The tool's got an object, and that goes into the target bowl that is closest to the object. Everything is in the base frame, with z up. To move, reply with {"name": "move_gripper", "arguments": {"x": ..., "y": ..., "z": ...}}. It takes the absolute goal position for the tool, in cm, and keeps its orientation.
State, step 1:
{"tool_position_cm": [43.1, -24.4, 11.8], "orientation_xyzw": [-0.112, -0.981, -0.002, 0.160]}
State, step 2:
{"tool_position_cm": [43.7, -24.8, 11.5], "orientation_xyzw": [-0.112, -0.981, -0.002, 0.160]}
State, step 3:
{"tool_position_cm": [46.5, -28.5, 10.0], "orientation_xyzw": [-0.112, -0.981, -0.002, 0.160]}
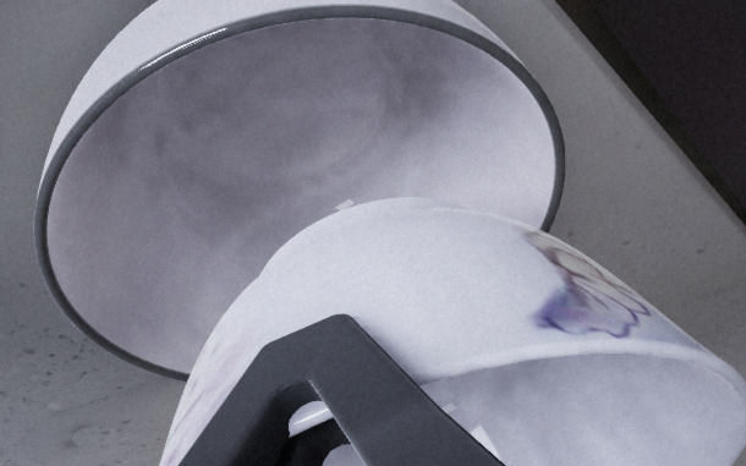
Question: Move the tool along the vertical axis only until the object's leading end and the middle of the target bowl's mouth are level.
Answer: {"name": "move_gripper", "arguments": {"x": 46.5, "y": -28.5, "z": 9.9}}
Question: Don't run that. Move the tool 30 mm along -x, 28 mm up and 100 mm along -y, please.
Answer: {"name": "move_gripper", "arguments": {"x": 43.5, "y": -38.5, "z": 12.8}}
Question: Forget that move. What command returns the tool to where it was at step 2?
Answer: {"name": "move_gripper", "arguments": {"x": 43.7, "y": -24.8, "z": 11.5}}
